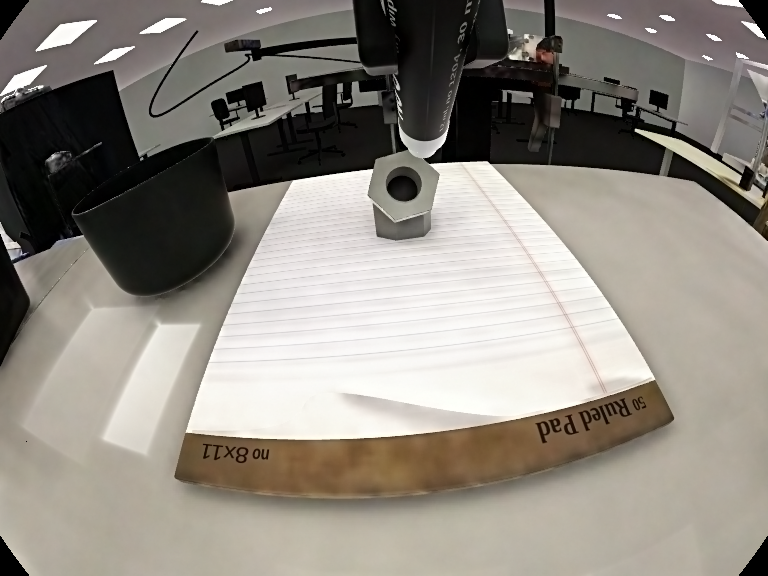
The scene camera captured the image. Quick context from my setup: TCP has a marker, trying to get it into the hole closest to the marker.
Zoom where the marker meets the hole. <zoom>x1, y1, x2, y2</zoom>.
<zoom>330, 70, 500, 240</zoom>
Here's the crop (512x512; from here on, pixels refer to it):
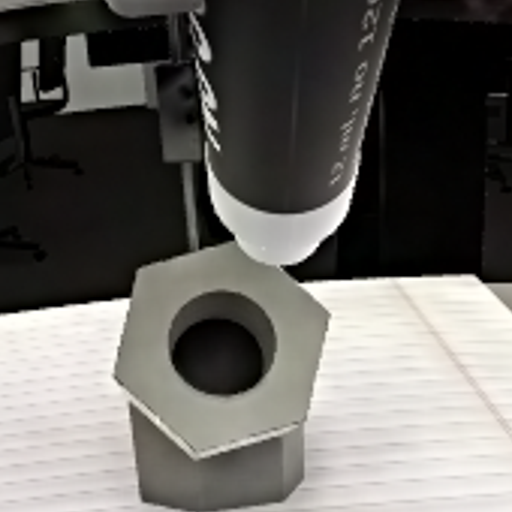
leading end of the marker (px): (278, 224)
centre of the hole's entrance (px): (222, 342)
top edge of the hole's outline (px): (221, 290)
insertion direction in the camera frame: [0.03, -0.18, 0.98]
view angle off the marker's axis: 21.8°
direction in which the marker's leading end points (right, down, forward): [0.09, -0.08, 0.99]
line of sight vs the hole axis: 8.8°
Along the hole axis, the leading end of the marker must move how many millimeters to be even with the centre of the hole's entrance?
Can't tell exactly from nearly end-on: roughly 21 to 38 mm. A look from the side would help.
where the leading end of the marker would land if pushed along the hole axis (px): (259, 278)
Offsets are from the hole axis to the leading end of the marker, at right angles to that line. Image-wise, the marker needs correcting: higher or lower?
Lower
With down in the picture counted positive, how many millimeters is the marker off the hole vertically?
-11.3 mm
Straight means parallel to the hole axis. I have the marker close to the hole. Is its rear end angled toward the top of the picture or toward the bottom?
Top
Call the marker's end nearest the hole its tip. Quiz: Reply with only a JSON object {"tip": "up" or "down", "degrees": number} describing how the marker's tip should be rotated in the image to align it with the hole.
{"tip": "up", "degrees": 6.0}
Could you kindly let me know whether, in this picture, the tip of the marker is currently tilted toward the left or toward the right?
The tip is tilted toward the right.
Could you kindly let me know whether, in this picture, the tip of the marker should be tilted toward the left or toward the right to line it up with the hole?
The tip should be tilted toward the left.
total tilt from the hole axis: 7.1°
